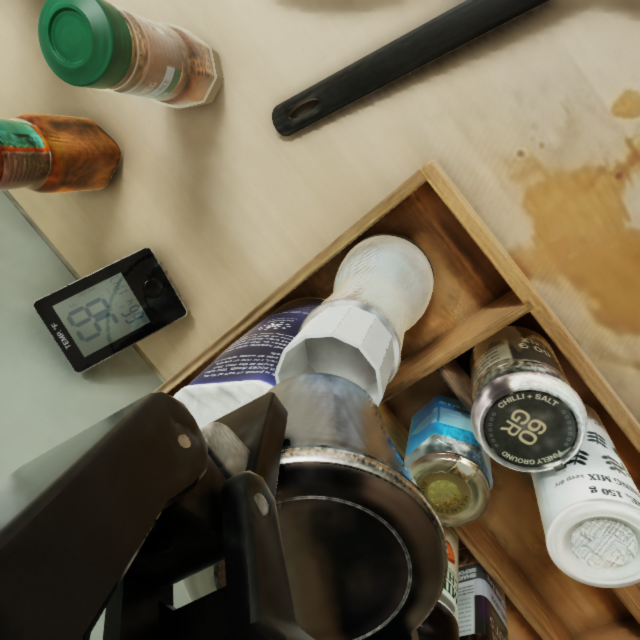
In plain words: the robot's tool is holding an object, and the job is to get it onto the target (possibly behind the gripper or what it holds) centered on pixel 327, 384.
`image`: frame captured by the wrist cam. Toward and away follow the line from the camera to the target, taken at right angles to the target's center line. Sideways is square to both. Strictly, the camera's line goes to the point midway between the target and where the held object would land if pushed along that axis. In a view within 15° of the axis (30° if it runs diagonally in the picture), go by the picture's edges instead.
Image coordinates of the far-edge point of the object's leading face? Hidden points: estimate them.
(290, 483)

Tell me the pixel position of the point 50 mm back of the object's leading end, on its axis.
(313, 539)

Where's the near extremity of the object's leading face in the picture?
(345, 377)

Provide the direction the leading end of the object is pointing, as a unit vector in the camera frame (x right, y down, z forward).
[0.01, -0.33, 0.94]

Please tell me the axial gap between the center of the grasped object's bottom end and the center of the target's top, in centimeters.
1.38 cm

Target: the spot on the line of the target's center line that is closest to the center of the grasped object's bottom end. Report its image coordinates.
(317, 402)

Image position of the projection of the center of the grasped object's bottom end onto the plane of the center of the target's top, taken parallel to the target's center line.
(326, 413)

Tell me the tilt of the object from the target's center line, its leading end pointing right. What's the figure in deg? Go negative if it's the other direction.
-13

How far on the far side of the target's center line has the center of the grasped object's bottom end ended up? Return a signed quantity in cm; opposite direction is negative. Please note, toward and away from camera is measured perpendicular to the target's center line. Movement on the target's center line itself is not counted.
+1.12

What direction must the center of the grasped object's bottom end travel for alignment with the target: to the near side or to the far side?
Near side
